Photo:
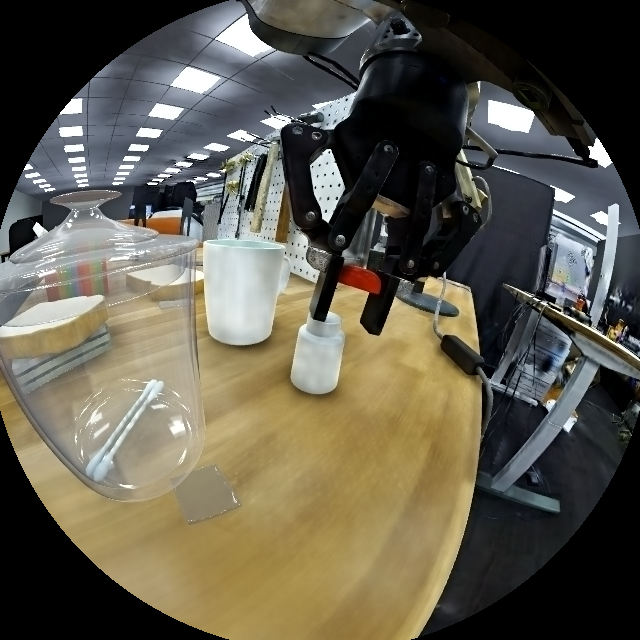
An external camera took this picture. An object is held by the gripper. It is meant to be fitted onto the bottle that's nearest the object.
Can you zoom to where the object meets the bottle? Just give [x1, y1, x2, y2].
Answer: [290, 240, 420, 370]
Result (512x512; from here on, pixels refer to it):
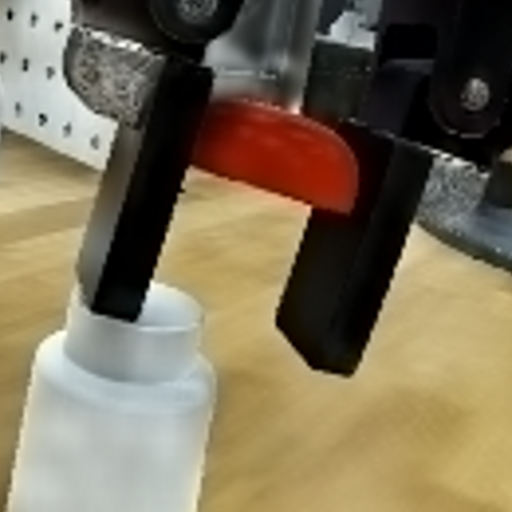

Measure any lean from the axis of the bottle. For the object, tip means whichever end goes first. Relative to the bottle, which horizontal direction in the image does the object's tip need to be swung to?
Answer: Right

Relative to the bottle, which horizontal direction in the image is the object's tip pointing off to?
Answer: Left

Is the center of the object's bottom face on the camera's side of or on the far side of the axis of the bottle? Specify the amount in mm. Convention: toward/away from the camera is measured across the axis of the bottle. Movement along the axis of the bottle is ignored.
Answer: 1.2 mm to the camera's side

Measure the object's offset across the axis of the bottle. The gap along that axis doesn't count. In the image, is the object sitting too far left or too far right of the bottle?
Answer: Right

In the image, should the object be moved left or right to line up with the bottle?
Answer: Left

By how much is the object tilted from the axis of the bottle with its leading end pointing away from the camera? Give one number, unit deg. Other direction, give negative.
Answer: -10

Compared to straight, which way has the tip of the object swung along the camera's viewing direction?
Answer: Toward the camera
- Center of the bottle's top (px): (139, 300)
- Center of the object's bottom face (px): (257, 186)
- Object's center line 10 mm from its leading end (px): (276, 123)
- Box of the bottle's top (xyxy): [72, 275, 205, 328]
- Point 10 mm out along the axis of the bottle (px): (149, 241)
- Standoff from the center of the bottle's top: 22.4 mm
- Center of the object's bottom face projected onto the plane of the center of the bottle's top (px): (228, 320)
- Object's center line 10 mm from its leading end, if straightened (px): (270, 122)
